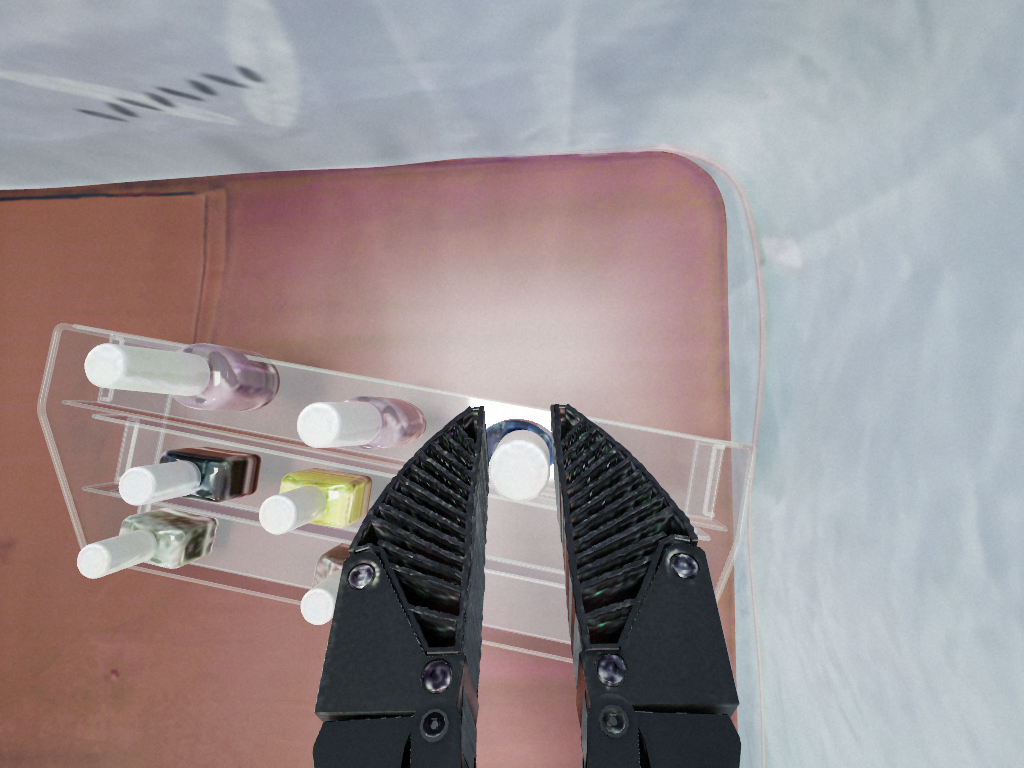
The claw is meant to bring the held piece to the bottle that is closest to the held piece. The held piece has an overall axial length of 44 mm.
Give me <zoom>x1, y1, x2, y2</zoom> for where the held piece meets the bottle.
<zoom>470, 390, 580, 500</zoom>
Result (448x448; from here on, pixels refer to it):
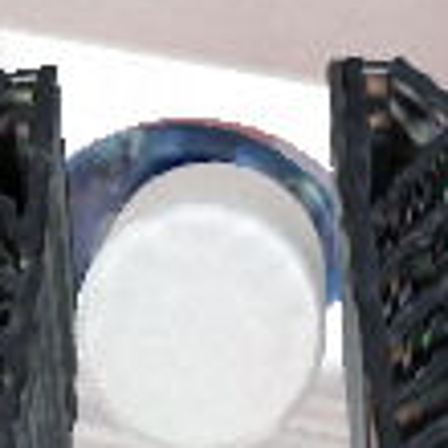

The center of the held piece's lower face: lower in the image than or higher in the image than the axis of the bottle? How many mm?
0 mm

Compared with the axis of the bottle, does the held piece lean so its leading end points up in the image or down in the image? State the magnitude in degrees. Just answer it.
0°

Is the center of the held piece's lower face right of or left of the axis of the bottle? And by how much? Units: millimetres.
4 mm right

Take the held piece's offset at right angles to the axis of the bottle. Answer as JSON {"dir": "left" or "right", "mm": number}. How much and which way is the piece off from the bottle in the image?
{"dir": "right", "mm": 4}

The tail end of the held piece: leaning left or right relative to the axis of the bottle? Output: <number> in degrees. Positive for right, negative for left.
2
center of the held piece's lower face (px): [213, 273]
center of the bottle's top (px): [165, 271]
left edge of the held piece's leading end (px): [103, 273]
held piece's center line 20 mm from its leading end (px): [208, 295]
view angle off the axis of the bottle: 6°
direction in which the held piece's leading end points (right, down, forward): [0.04, 0.06, 1.00]

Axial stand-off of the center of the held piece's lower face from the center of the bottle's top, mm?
Hard to tell from nearly end-on: about 0 to 9 mm. A look from the side would help.
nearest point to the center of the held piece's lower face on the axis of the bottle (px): [164, 272]
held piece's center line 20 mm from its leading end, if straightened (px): [200, 296]
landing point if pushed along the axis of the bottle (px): [214, 272]
